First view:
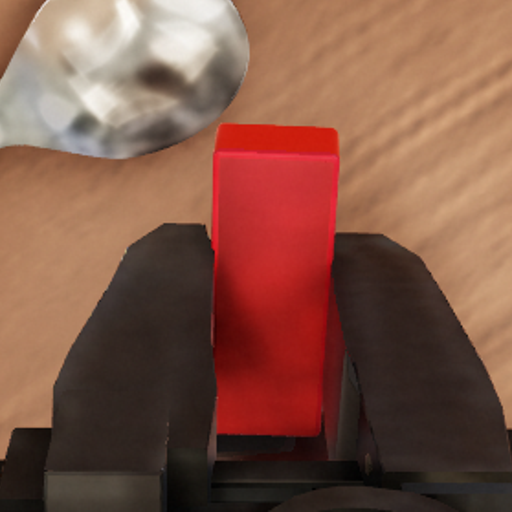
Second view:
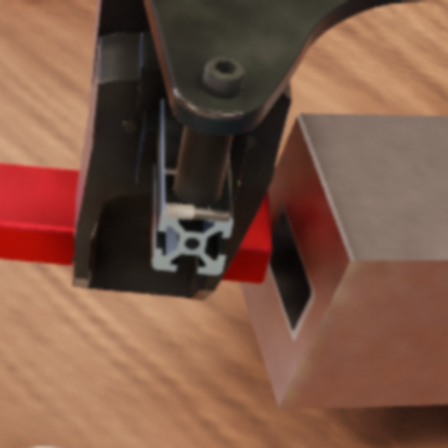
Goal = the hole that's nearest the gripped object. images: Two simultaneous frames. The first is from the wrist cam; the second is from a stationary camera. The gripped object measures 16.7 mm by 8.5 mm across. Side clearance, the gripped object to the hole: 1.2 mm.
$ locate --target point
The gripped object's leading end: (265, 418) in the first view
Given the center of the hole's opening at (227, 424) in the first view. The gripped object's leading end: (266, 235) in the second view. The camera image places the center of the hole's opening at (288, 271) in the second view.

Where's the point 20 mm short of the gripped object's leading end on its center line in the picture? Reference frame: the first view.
(270, 313)
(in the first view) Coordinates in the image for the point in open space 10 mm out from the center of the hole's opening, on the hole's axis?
(212, 380)
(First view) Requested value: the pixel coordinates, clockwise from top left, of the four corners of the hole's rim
(174, 403), (290, 393), (284, 447), (162, 457)
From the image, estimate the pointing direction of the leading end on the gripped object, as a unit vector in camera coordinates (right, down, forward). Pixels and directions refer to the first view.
[-0.07, 0.87, 0.49]
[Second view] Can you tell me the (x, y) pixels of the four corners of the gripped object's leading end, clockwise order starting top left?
(269, 186), (273, 250), (264, 286), (260, 221)
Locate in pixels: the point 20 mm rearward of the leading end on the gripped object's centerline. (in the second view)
(153, 225)
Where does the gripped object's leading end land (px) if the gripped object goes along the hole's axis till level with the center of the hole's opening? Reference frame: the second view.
(280, 235)
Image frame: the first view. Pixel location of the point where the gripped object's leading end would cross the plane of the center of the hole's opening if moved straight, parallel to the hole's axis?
(268, 429)
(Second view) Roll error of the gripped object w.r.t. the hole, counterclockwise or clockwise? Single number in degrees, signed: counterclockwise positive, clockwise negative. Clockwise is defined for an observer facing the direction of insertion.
4
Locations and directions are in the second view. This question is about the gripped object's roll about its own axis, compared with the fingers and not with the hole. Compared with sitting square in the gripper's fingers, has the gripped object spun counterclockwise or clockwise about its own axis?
Clockwise
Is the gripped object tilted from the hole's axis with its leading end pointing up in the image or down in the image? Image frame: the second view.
Down
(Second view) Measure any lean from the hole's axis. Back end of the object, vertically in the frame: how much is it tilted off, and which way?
6°, up
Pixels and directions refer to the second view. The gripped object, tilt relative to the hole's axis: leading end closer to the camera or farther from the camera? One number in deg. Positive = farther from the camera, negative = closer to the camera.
-13
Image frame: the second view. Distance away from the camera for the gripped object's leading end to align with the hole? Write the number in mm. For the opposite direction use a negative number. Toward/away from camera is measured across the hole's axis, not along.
-3
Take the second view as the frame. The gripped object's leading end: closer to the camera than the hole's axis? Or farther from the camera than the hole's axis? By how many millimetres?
3 mm farther
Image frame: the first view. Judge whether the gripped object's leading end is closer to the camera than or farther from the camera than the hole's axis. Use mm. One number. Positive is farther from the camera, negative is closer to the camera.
-4
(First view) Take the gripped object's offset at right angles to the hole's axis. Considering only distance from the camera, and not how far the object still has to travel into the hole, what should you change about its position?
Move it farther from the camera
